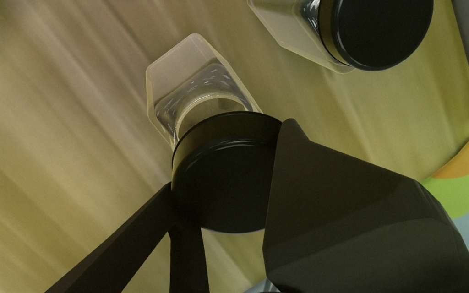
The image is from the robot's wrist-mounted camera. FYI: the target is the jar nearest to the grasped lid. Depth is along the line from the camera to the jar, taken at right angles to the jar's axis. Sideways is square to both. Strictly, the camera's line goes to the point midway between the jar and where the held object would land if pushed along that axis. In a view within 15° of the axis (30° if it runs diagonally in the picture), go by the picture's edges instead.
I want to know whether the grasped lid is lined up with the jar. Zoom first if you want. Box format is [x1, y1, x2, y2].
[100, 10, 350, 260]
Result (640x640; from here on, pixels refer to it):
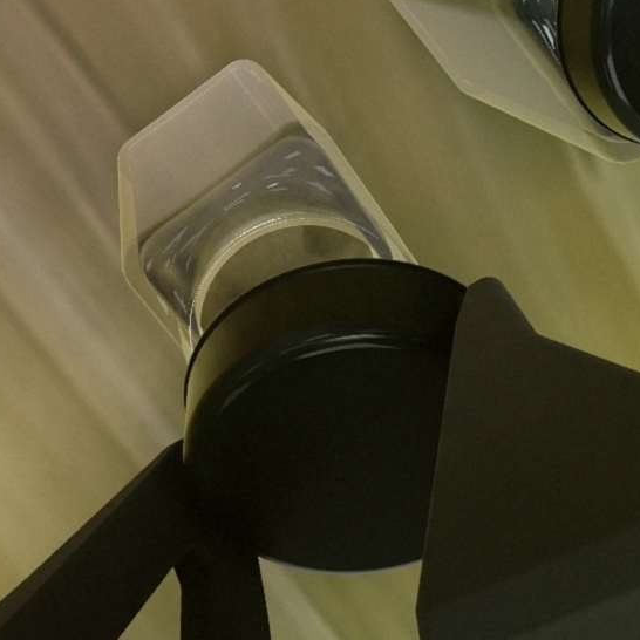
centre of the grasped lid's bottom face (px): (352, 394)
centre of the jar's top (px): (303, 326)
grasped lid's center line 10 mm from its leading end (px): (358, 449)
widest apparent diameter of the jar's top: 245 px
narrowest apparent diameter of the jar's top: 221 px
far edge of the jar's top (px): (351, 421)
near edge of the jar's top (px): (250, 219)
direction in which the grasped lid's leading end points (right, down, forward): [-0.07, -0.63, 0.77]
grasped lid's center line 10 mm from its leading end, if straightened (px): (370, 430)
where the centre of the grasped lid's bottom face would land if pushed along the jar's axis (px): (315, 321)

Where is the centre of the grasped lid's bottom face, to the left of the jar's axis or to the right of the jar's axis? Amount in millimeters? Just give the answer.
1.9 mm right

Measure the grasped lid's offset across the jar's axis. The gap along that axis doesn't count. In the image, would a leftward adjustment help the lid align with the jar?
Yes

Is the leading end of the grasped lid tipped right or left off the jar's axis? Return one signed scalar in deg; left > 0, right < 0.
-13

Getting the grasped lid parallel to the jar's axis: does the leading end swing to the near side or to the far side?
far side

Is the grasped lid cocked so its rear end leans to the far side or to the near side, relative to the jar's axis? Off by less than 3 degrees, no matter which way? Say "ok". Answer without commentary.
far side
